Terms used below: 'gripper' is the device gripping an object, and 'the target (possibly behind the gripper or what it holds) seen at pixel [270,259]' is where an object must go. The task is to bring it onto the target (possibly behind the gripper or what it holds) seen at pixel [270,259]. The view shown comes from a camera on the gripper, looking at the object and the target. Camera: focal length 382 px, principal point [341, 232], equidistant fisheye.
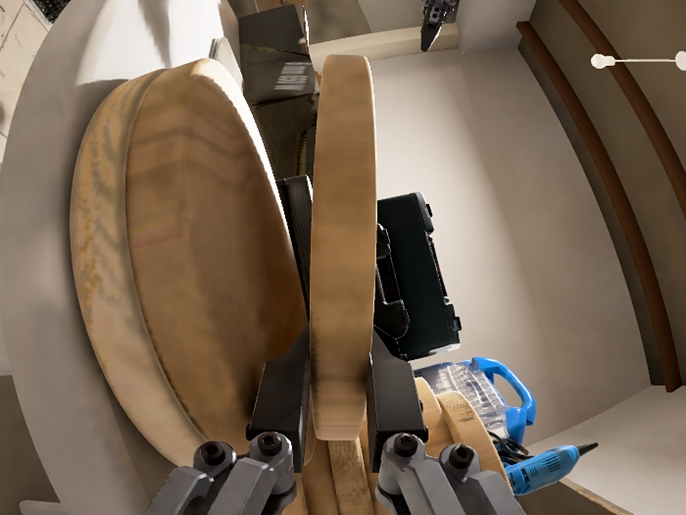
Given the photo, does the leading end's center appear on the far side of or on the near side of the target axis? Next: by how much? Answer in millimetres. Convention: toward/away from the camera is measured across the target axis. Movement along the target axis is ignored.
Hard to tell from this view: somewhere between 13 mm to the far side and 25 mm to the far side. I'd look again from closer, or from another side.

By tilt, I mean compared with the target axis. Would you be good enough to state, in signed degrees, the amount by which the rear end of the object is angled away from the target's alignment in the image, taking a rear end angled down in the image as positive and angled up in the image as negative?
+15°

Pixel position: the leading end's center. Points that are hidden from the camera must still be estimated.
[323, 247]

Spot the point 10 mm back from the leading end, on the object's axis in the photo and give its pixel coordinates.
[341, 247]

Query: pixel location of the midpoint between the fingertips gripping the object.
[339, 323]

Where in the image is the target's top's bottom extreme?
[318, 438]

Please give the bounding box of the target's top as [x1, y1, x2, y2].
[182, 57, 318, 467]

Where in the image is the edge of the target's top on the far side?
[294, 253]

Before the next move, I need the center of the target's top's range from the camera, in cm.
19.6 cm

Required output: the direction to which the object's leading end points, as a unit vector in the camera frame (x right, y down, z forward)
[-1.00, -0.03, -0.01]

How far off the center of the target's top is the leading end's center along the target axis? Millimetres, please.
27 mm

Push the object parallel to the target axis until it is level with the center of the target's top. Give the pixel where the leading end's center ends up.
[276, 257]
